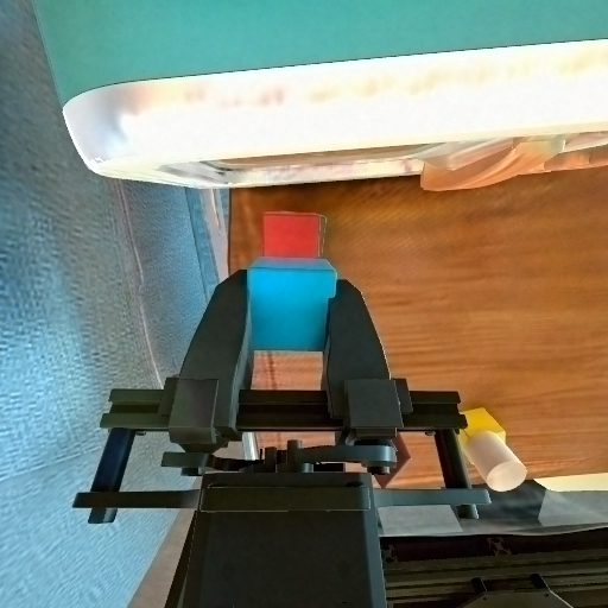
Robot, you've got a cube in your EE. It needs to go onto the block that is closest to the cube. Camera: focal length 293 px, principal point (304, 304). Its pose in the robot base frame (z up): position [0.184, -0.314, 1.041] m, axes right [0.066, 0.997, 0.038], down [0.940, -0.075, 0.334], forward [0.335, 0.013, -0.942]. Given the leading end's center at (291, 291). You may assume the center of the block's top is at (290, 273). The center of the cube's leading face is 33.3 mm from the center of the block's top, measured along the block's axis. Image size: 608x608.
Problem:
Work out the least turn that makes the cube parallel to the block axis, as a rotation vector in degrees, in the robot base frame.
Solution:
[0, 3, 0]
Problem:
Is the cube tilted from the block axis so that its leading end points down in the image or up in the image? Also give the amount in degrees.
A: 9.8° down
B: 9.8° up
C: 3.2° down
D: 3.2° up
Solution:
C
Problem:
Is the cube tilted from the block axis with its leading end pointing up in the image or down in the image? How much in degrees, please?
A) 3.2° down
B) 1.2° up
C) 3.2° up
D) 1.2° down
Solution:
A
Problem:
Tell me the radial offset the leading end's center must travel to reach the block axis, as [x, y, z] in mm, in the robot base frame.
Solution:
[-0.2, -0.4, 0.0]
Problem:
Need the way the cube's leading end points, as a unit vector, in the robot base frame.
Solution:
[0.06, 0.00, -1.00]
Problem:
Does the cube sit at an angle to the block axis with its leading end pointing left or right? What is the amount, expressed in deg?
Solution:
0.1° right
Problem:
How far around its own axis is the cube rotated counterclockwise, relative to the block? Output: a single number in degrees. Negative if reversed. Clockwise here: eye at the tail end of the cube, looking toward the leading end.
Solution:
-1.2
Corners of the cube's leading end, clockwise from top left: (256, 256), (327, 258), (323, 324), (257, 322)
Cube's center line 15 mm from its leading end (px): (291, 301)
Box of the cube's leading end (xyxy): [256, 256, 327, 324]
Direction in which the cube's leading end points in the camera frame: [-0.04, -0.28, 0.96]
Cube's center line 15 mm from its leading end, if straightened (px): (291, 303)
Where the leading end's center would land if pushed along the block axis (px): (291, 273)
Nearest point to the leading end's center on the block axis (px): (290, 291)
